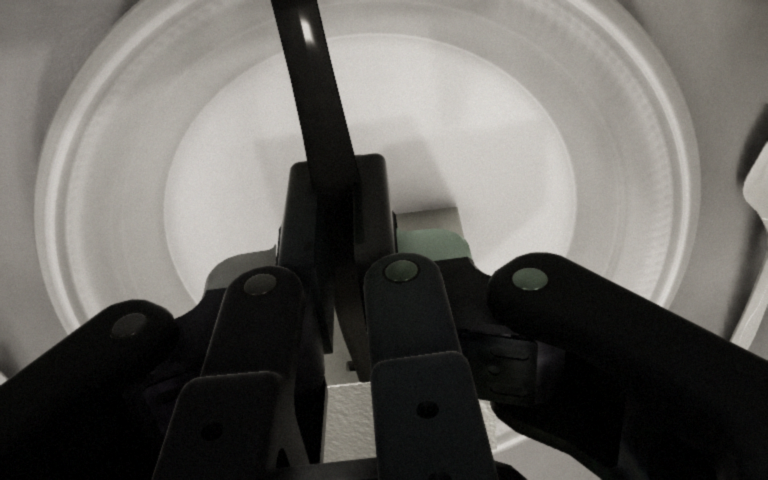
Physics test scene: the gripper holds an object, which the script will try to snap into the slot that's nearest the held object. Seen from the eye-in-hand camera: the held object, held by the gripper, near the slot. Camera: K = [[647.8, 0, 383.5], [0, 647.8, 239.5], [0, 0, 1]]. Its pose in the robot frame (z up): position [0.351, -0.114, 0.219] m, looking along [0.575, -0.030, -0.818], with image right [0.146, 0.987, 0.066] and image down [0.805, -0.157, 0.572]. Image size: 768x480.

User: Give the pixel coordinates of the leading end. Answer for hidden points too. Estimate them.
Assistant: [374, 379]
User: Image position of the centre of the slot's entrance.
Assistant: [366, 364]
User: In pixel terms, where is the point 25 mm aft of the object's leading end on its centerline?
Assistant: [360, 319]
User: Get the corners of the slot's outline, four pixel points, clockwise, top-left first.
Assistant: [346, 361], [387, 356], [388, 367], [345, 372]
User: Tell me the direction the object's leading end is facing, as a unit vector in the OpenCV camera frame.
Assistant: [0.12, 0.72, 0.69]
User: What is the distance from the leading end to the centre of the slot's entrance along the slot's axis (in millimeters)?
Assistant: 2
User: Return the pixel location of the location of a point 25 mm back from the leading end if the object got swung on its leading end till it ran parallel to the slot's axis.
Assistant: [359, 308]
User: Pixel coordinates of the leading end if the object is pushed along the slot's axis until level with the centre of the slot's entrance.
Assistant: [375, 385]
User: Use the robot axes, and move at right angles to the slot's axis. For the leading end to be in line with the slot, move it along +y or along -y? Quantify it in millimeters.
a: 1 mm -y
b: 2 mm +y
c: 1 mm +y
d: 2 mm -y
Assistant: d
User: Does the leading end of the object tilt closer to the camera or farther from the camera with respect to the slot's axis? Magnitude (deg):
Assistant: 8° farther
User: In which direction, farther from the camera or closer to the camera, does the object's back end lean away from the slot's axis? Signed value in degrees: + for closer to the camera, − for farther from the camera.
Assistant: 8
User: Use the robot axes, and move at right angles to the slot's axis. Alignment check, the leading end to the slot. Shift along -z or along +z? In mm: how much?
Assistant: 8 mm -z
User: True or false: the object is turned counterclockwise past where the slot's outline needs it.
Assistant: True
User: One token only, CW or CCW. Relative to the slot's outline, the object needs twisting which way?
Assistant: CW
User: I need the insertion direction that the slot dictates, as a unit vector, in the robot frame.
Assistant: [1.00, -0.02, 0.00]
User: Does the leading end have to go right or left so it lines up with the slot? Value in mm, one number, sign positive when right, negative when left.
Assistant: -1
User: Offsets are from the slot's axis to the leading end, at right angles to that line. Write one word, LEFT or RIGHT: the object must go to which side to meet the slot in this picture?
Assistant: LEFT
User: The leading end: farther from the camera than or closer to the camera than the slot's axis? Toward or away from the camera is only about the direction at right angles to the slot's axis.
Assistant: Closer
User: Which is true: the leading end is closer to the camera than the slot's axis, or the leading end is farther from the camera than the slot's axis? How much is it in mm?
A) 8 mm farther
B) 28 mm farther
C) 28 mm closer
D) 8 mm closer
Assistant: D
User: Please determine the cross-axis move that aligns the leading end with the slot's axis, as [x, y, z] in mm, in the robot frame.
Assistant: [0.0, -2.0, -8.0]
